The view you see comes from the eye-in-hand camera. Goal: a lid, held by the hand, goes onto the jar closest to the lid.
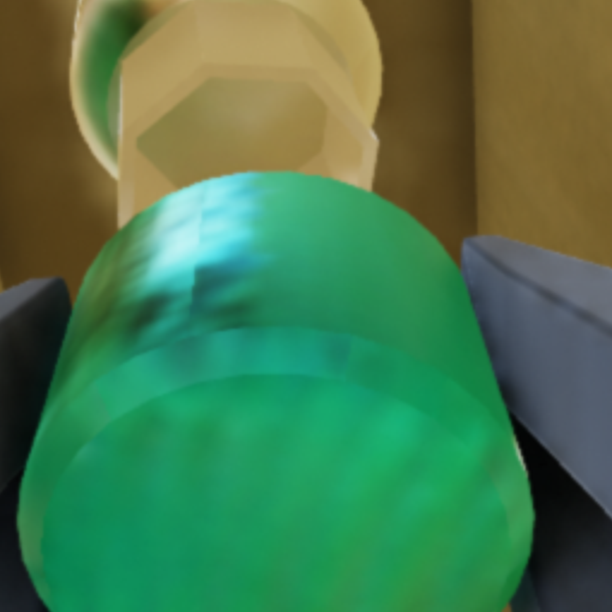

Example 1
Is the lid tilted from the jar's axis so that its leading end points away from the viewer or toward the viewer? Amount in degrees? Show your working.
If it were straight, the lid would be seen about 35° from end-on
It's seen about 34° from end-on
Its tail end leans 35 - 34 = 1° toward the viewer, so its leading end points away from the viewer
So: away, 1°
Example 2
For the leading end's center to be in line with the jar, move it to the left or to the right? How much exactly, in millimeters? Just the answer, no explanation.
right, 0.8 mm
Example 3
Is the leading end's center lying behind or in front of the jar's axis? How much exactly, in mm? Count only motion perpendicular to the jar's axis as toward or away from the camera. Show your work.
Leading end at (273, 351), jar at (247, 185)
Gap along the axis ≈ 25.8 mm
Pushed straight on, it lands at (242, 202)
Its miss has a component of 15.7 px away from the viewer
Scale that way ≈ 9.02 px/mm
Offset = 15.7 / 9.02 = 1.7 mm
So: behind, 1.7 mm
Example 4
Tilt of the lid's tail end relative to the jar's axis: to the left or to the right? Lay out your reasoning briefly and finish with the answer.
Leading end at (273, 351)
20 mm back along its center line: (281, 528)
If it were straight, that would be at (311, 532)
The difference has a component of 28.9 px to the left
At about 15.9 px/mm, that's 28.9 / 15.9 = 1.8 mm
Its tail end leans asin(1.8 / 20) = 5° that way, so its leading end points to the right
So: left
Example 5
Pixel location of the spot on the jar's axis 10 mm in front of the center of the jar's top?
(258, 234)
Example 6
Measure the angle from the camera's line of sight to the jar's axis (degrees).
27°
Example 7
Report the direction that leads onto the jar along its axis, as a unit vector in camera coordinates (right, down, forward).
[-0.09, -0.47, 0.88]
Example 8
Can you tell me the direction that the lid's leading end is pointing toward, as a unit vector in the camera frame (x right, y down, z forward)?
[0.01, -0.45, 0.89]
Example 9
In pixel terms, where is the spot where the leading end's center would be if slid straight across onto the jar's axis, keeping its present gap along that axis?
(279, 331)
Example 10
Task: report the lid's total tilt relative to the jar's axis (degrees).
6°
